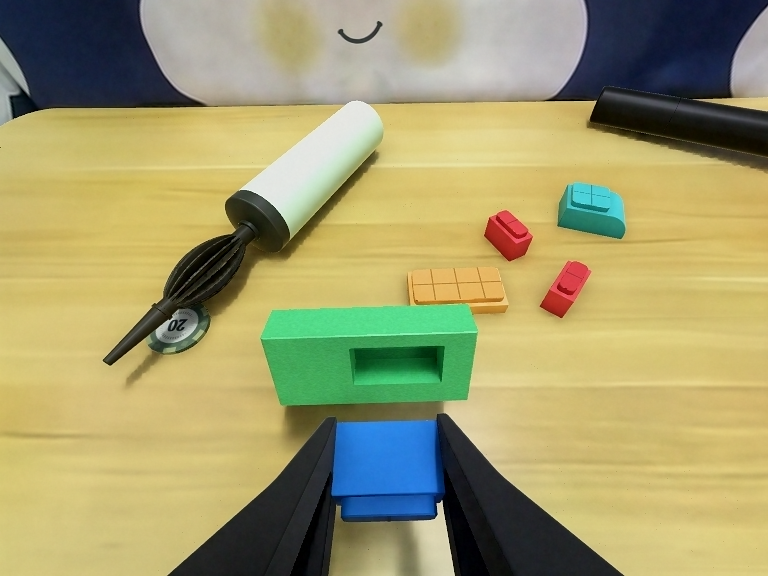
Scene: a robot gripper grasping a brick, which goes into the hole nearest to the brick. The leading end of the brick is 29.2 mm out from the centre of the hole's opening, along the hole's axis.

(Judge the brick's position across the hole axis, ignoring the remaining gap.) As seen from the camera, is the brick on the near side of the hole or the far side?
near
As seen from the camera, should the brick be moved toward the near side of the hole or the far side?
far
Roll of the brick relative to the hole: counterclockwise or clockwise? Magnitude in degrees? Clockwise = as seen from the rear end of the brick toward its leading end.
1° clockwise
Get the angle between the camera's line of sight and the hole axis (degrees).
46
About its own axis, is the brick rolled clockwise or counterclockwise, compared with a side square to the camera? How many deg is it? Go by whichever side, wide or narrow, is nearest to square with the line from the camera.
0°
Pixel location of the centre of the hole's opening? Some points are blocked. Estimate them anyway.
[397, 366]
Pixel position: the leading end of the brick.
[386, 430]
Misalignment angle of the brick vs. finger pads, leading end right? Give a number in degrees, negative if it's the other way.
0
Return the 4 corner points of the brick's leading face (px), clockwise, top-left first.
[335, 422], [438, 419], [433, 436], [340, 439]
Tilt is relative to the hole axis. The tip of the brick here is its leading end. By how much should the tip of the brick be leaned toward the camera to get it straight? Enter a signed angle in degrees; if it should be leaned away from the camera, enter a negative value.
-16°
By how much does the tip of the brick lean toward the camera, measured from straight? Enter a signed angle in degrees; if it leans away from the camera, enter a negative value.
16°
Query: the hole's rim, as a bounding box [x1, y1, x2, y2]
[348, 345, 444, 385]
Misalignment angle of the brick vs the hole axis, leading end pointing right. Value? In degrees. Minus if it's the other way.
0
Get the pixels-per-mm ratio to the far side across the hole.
1.8
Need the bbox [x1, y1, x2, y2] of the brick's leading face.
[335, 419, 438, 439]
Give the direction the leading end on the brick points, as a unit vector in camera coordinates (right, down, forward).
[-0.02, -0.75, 0.66]
